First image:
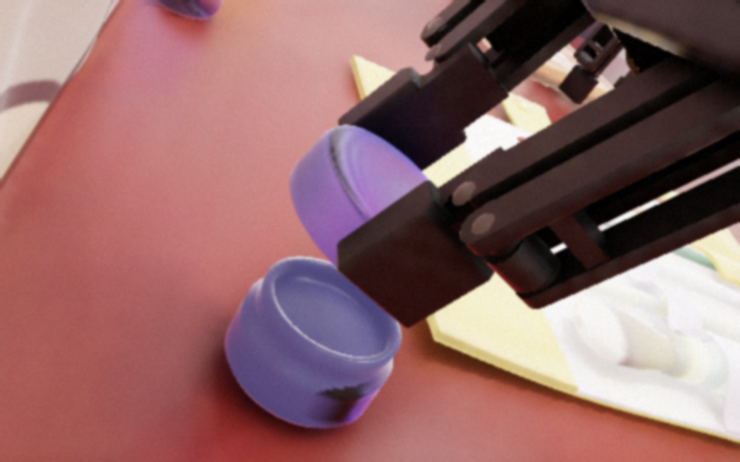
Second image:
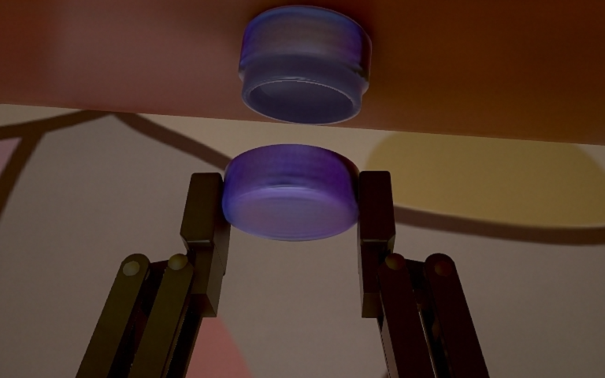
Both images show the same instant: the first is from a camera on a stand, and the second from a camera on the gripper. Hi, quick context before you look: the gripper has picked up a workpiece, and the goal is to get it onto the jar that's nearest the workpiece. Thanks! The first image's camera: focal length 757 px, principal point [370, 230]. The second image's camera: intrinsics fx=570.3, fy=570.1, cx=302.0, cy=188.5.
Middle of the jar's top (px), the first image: [335, 306]
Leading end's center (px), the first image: [361, 227]
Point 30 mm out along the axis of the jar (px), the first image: [404, 192]
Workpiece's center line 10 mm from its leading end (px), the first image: [396, 194]
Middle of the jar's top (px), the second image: [300, 104]
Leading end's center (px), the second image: [292, 179]
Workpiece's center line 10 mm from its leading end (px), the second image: [291, 214]
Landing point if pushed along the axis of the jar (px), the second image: [300, 109]
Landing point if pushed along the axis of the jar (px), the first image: [318, 299]
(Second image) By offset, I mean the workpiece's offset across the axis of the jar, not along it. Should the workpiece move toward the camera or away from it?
toward
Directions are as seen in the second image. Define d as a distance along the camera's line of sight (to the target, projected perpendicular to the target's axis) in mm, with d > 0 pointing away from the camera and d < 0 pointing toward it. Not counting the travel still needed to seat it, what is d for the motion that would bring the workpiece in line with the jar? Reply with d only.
-3.7
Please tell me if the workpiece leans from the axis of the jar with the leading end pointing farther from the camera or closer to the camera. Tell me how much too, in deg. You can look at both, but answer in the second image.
Farther, 14°
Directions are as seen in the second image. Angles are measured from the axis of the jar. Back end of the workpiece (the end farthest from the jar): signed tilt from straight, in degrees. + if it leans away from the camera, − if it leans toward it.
-14°
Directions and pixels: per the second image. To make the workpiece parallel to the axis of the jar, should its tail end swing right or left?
Left
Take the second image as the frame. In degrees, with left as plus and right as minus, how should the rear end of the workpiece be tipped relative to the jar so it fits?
+4°
